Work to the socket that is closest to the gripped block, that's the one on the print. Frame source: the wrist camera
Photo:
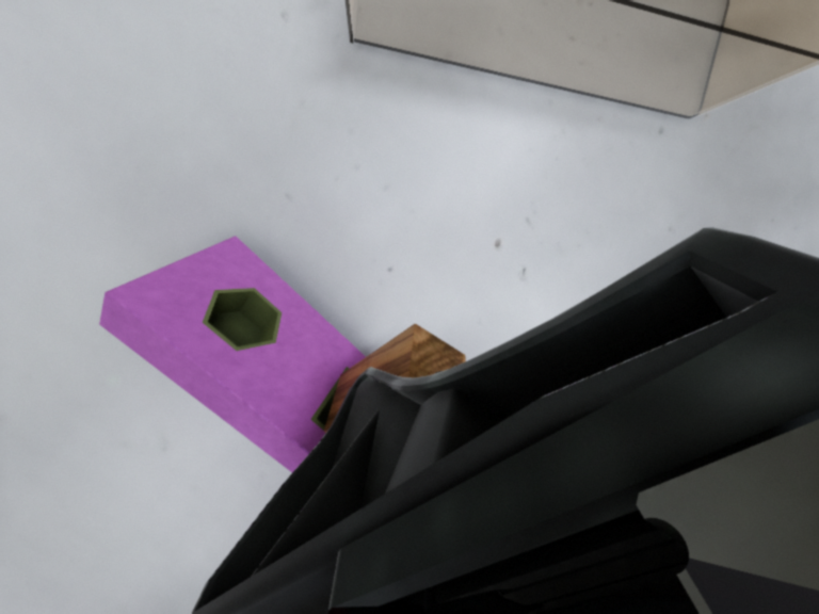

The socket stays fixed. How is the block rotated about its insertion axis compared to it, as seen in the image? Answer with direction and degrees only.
counterclockwise 17 degrees
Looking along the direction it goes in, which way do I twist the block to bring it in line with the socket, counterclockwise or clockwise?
Twist it 17° clockwise.
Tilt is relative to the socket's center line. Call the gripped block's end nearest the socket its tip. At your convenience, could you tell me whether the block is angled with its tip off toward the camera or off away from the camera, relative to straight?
Away
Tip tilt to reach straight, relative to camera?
3° toward the camera.
